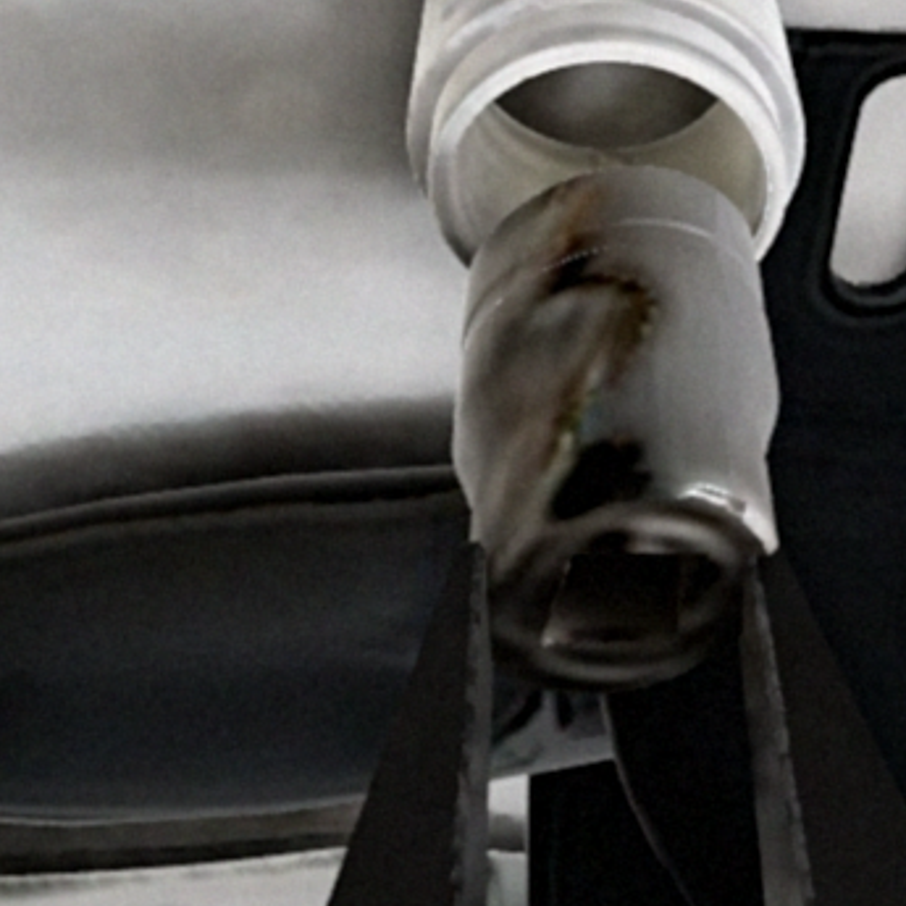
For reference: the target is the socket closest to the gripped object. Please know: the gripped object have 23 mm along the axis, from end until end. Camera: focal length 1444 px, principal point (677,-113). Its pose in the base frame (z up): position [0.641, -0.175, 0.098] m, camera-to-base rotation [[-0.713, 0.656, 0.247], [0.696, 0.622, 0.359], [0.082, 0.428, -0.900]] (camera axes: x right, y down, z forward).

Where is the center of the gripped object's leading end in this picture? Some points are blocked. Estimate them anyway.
(606,275)

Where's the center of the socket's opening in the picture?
(608,193)

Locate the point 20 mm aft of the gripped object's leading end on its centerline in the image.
(619,540)

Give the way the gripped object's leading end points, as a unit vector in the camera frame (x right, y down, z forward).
[-0.08, -0.49, 0.87]

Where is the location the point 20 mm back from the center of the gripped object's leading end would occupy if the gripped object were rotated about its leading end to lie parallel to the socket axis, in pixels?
(620,522)

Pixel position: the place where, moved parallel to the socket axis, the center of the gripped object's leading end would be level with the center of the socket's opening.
(605,248)

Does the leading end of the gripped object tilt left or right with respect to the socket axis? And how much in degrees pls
0 degrees

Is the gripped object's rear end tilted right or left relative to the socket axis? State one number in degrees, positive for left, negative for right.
0

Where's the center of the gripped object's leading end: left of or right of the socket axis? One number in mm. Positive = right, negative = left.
0

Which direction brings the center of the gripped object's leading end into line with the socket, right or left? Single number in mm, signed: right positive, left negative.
0

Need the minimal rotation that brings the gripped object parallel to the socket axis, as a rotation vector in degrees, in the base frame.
[3, -3, 0]

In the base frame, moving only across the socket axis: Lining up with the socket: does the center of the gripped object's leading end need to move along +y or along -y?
-y

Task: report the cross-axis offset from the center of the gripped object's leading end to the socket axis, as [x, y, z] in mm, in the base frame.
[-3.5, -3.1, 0.0]

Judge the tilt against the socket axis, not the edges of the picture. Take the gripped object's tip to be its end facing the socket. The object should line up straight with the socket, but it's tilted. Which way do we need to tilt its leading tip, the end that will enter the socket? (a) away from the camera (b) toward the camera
a

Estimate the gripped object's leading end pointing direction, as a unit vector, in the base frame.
[-0.05, -0.05, -1.00]

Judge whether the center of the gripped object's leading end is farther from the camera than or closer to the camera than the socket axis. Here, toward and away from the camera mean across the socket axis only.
farther

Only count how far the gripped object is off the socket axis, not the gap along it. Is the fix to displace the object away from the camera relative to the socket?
No
